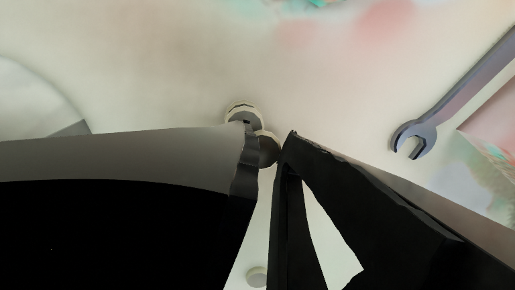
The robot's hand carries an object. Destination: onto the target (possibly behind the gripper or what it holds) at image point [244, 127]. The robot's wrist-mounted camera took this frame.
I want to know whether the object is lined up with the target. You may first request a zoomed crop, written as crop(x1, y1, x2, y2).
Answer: crop(180, 60, 310, 190)
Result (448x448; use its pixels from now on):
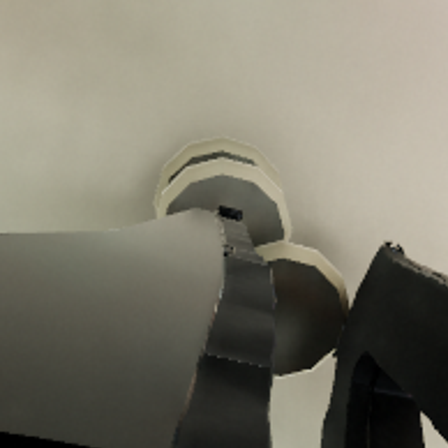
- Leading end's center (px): x=279, y=305
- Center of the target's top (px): x=223, y=233
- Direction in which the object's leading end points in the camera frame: [-0.04, -0.33, 0.94]
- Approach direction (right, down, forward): [-0.06, -0.42, 0.91]
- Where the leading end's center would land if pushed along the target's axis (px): x=277, y=296

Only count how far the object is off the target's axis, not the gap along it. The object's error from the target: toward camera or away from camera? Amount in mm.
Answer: Away from camera, 8.8 mm.

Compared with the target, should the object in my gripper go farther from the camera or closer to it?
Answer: It should go closer to the camera.

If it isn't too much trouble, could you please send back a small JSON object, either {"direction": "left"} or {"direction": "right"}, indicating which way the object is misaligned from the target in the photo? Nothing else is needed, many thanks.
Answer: {"direction": "right"}

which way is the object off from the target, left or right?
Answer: right

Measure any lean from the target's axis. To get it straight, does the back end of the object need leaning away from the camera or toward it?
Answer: Away from the camera
